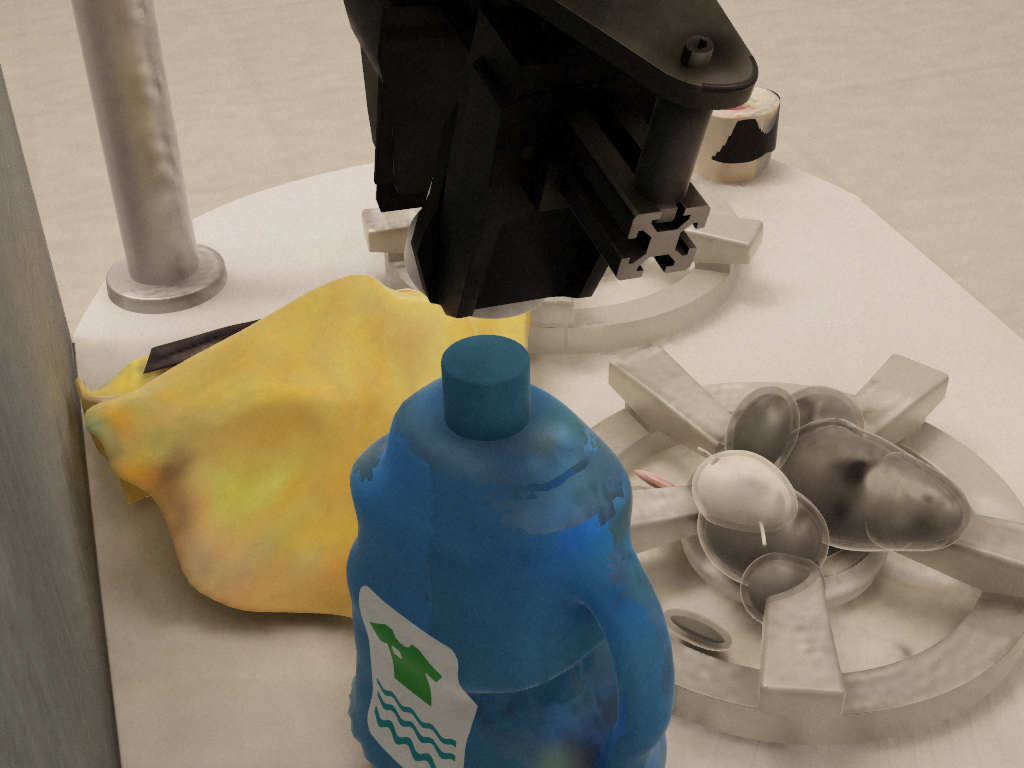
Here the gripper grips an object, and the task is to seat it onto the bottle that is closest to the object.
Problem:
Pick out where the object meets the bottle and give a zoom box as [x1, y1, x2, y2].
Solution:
[360, 130, 600, 370]
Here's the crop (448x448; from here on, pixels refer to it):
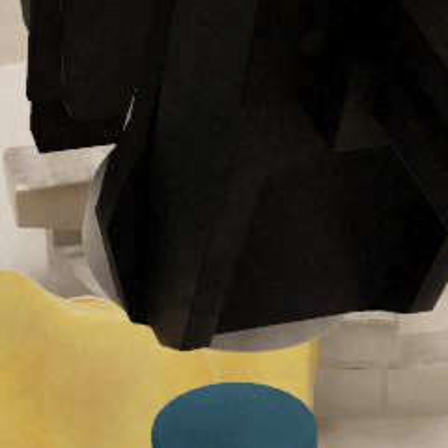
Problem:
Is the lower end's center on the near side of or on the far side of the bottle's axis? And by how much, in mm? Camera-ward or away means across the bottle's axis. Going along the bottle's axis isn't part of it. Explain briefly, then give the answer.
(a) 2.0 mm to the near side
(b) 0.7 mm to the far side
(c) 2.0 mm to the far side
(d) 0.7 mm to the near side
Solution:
Lower end at (221, 257), bottle at (234, 424)
Gap along the axis ≈ 18.4 mm
Pushed straight on, it lands at (229, 429)
Its miss has a component of 4.5 px to the near side
Scale that way ≈ 6.08 px/mm
Offset = 4.5 / 6.08 = 0.7 mm
=> d
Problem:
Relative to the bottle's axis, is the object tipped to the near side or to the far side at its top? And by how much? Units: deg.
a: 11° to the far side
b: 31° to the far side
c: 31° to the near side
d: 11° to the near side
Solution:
d
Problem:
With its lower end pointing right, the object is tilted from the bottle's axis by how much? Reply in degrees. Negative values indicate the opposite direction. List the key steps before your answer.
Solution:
Lower end at (221, 257)
10 mm back along its center line: (241, 170)
If it were straight, that would be at (217, 155)
The difference has a component of 23.4 px right
At about 11.71 px/mm, that's 23.4 / 11.71 = 2.0 mm
Its top leans asin(2.0 / 10) = 12° that way, so its lower end points left
=> -12
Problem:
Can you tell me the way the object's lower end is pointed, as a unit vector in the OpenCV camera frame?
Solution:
[-0.19, 0.68, 0.71]
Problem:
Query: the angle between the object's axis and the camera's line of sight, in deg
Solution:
49°
